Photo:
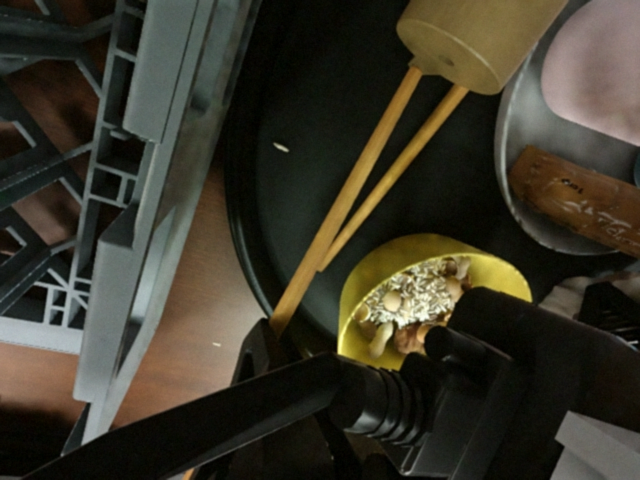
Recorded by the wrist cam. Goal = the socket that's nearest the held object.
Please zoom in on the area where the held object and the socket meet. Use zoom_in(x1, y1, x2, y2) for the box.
zoom_in(360, 30, 470, 140)
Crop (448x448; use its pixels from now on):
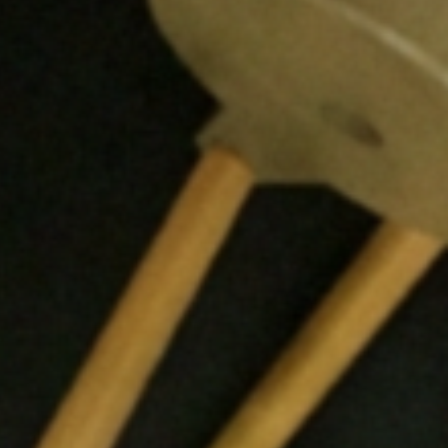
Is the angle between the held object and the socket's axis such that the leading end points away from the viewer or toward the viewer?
away
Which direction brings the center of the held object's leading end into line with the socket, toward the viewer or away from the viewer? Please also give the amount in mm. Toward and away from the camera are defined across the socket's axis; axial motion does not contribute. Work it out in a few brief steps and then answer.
Leading end at (232, 159), socket at (351, 124)
Gap along the axis ≈ 6.7 mm
Pushed straight in, it lands at (275, 93)
Its miss has a component of 16.4 px away from the viewer
Scale that way ≈ 3.11 px/mm
Offset = 16.4 / 3.11 = 5.3 mm
Final answer: toward, 5.3 mm
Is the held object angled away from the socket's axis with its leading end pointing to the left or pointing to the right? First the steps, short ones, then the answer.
Leading end at (232, 159)
20 mm back along its center line: (130, 345)
If it were straight, that would be at (112, 345)
The difference has a component of 16.5 px to the right
At about 9.85 px/mm, that's 16.5 / 9.85 = 1.7 mm
Its rear end leans asin(1.7 / 20) = 5° that way, so its leading end points to the left
Final answer: left
